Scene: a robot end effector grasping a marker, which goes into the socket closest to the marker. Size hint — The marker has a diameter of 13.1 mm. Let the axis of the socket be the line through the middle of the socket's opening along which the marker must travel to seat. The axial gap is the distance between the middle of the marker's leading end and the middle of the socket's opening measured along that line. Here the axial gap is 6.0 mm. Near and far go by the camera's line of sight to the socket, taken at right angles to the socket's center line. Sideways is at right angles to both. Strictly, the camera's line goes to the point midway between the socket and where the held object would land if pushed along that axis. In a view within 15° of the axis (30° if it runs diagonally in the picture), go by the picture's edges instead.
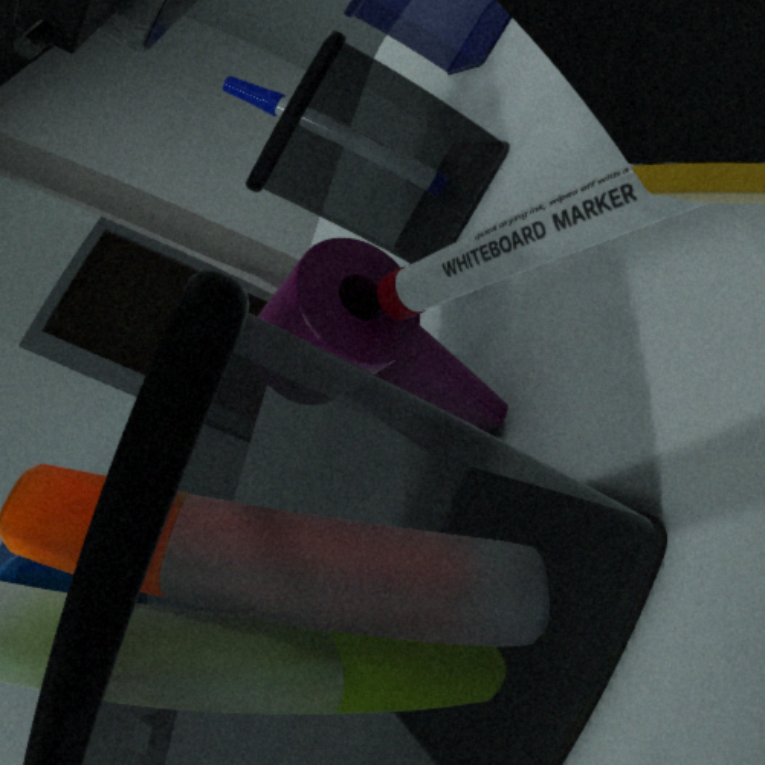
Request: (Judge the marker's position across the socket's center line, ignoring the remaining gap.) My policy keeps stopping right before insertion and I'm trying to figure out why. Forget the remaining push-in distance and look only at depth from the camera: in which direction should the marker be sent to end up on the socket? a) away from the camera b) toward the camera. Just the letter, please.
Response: b
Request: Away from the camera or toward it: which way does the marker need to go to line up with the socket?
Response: toward
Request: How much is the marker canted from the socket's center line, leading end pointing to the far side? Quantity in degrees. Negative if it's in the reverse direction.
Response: -0.2
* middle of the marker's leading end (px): (395, 297)
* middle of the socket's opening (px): (361, 296)
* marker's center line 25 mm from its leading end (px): (461, 268)
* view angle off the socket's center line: 40.5°
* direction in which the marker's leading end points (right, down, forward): [-0.54, 0.13, 0.83]
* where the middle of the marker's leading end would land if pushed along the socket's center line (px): (384, 306)
